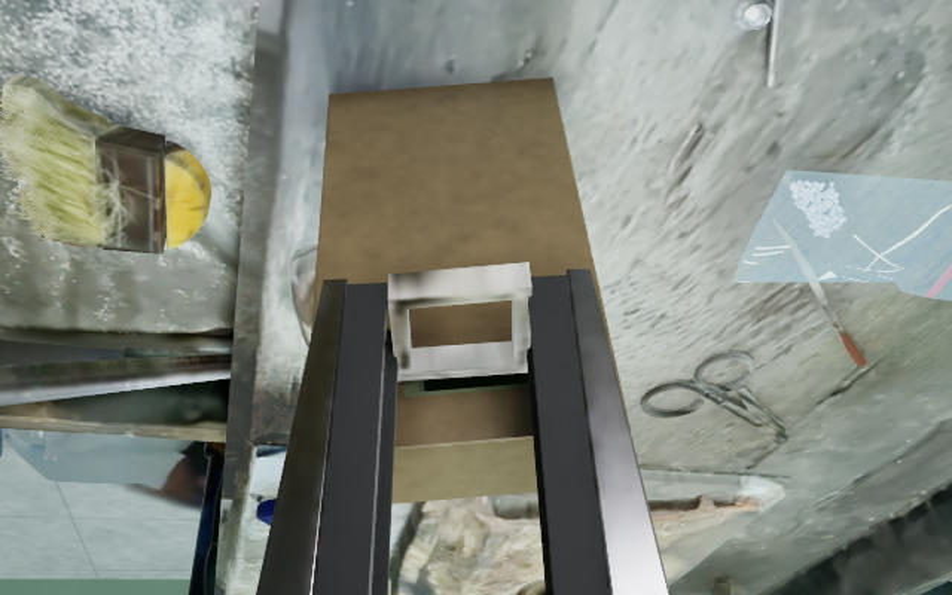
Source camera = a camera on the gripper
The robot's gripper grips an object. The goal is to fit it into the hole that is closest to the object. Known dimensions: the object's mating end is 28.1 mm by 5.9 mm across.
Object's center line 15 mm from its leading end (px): [457, 323]
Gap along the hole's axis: 2.0 mm
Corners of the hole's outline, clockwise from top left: [418, 353], [565, 341], [572, 379], [419, 392]
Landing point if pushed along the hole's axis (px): [462, 370]
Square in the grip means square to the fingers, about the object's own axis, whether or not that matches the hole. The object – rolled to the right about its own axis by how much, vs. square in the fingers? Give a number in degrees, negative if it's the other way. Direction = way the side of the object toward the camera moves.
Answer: 1.2
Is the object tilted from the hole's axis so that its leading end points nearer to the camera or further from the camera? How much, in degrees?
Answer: 0.4° nearer
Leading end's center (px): [462, 365]
